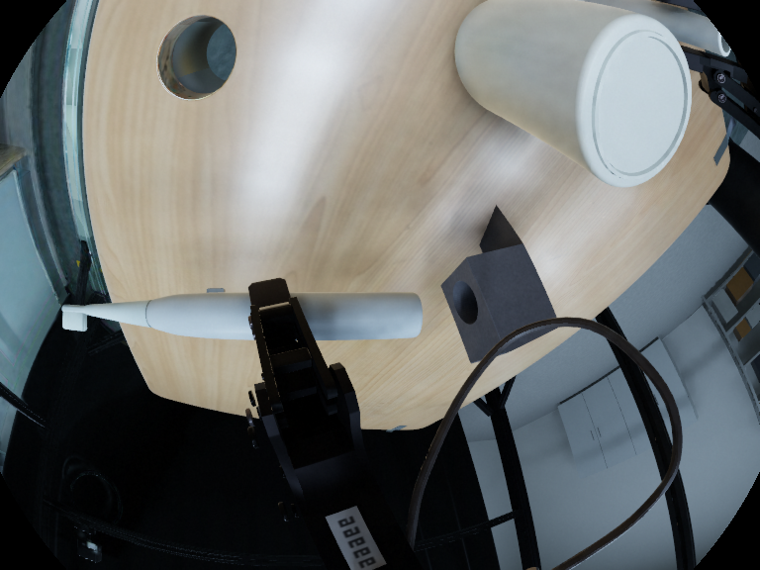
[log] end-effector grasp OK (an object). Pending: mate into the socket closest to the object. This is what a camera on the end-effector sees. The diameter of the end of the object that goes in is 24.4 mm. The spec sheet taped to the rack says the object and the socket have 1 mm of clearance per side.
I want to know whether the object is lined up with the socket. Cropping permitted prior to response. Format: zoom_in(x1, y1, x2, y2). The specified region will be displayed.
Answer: zoom_in(280, 130, 570, 420)
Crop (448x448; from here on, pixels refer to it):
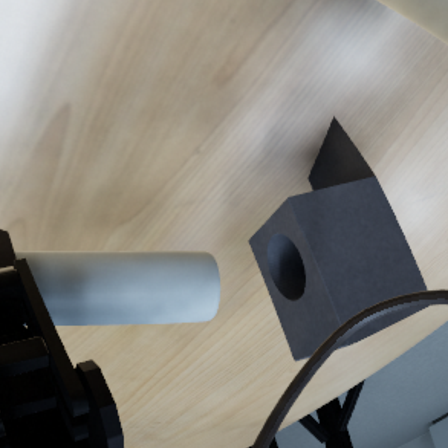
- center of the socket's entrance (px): (285, 267)
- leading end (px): (209, 285)
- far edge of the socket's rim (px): (269, 272)
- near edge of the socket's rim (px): (302, 261)
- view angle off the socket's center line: 60.1°
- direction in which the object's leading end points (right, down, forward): [0.98, 0.00, 0.22]
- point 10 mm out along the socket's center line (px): (263, 274)
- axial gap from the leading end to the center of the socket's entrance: 33.0 mm
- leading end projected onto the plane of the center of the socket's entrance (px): (288, 261)
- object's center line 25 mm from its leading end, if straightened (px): (140, 306)
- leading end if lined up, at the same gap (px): (207, 291)
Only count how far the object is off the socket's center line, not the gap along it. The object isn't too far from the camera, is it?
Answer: No, it isn't.
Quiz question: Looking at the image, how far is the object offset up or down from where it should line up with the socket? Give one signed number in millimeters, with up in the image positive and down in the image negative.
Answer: +1.7 mm
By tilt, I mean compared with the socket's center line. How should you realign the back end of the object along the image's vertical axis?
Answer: Tilt it down
